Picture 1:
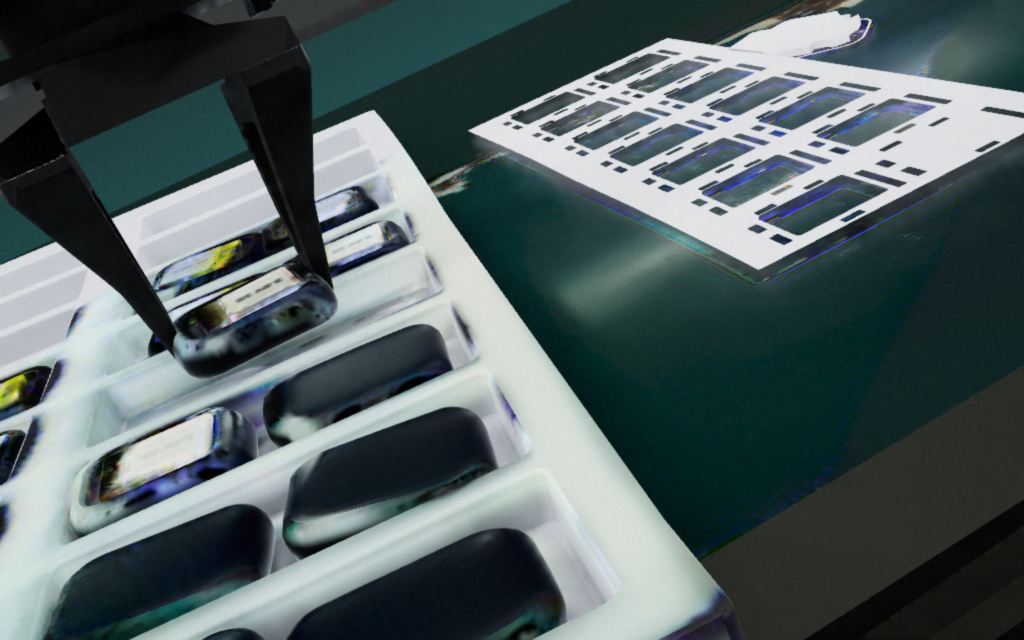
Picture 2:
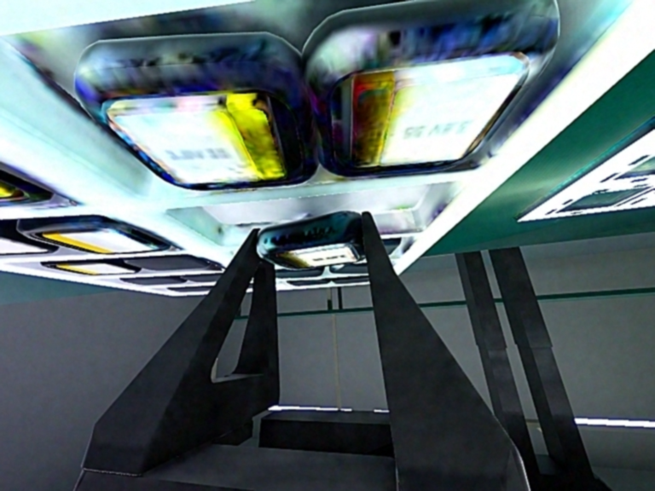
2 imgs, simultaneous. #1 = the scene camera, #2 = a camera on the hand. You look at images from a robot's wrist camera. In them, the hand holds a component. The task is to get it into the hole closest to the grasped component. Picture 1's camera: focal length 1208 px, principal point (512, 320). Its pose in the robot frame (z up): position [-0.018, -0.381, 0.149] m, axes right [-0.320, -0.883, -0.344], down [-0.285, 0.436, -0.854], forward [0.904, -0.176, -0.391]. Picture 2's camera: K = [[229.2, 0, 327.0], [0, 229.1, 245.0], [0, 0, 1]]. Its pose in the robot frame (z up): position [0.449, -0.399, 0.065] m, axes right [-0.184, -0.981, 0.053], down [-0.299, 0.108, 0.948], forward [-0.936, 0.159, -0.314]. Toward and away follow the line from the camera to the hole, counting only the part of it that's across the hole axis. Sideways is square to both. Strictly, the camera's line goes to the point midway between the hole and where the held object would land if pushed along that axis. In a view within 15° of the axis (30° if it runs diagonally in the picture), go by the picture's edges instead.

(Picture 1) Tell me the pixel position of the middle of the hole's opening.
(263, 341)

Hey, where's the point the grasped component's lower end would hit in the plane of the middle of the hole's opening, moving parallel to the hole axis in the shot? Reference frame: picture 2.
(314, 226)

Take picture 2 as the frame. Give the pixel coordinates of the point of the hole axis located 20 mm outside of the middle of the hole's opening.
(315, 264)

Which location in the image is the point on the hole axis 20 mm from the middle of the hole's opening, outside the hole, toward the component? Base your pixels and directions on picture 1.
(236, 286)

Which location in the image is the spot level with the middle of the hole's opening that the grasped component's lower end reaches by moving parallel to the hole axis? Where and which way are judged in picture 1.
(264, 345)

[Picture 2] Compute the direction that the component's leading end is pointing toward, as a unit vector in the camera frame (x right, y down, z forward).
[-0.05, -0.94, 0.32]

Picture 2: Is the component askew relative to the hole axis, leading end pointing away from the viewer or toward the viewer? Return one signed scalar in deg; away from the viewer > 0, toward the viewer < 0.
1

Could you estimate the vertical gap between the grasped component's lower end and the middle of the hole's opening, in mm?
3 mm

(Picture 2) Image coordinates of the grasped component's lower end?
(315, 232)

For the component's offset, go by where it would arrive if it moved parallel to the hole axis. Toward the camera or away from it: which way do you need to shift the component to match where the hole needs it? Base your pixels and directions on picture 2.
Toward

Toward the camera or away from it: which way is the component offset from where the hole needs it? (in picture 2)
Away

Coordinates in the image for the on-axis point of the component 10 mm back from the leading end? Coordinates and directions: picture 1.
(246, 308)

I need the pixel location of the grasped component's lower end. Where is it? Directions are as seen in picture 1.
(259, 336)

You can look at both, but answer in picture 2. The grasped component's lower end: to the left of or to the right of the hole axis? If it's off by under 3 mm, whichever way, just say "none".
none

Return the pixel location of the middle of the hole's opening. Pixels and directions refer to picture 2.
(313, 222)

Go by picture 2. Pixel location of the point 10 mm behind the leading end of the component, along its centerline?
(315, 251)
